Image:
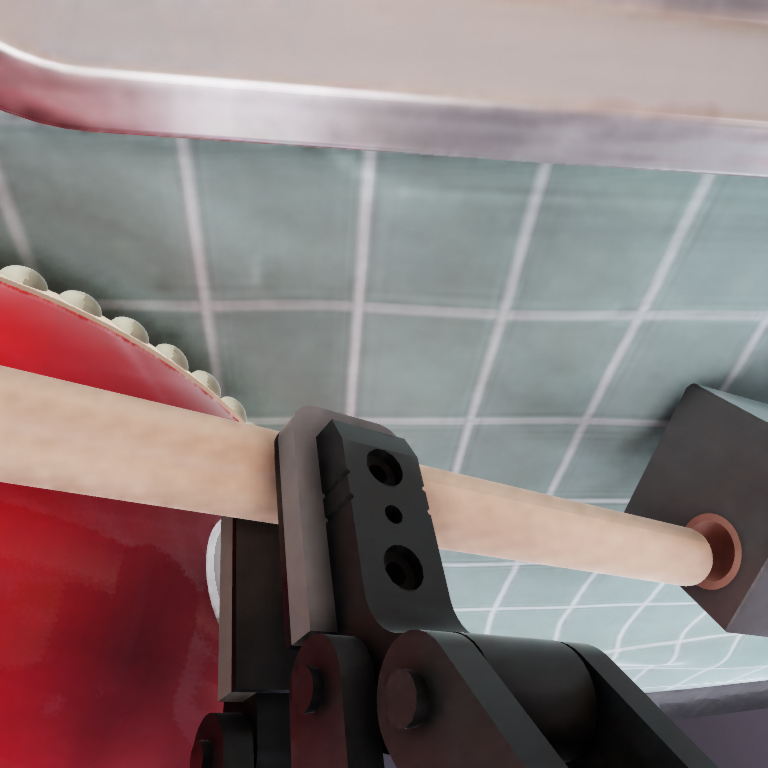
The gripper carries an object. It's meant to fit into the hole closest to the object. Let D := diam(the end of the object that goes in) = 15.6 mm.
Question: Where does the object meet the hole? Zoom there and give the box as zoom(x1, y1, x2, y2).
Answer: zoom(500, 420, 760, 680)
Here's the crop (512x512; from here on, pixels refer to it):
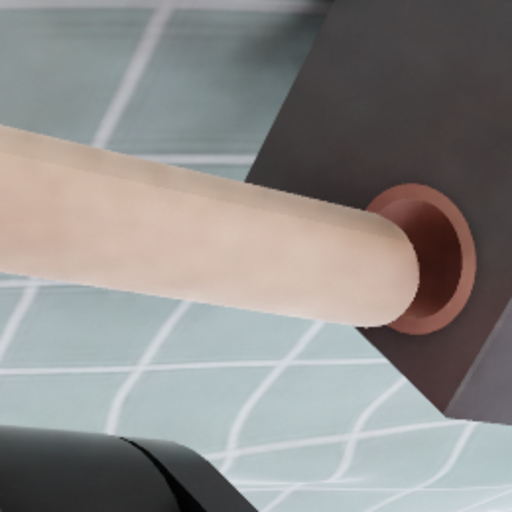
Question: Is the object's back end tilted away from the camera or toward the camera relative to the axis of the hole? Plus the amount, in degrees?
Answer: 11.7° toward
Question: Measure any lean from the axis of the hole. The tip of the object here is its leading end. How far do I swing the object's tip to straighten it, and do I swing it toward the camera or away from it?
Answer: 11.7°, toward the camera
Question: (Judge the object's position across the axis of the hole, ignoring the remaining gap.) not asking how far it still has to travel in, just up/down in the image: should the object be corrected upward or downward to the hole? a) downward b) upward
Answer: b
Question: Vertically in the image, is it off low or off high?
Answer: Low
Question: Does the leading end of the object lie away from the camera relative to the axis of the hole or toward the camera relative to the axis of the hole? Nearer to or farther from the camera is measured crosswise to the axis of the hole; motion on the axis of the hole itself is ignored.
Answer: toward
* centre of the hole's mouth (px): (410, 257)
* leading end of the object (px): (374, 271)
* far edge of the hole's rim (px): (363, 250)
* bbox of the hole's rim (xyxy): [363, 198, 462, 318]
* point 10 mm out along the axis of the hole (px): (357, 248)
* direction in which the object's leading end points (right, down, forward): [0.82, 0.25, 0.52]
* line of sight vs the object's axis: 31.1°
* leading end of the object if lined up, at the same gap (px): (372, 251)
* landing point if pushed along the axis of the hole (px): (413, 277)
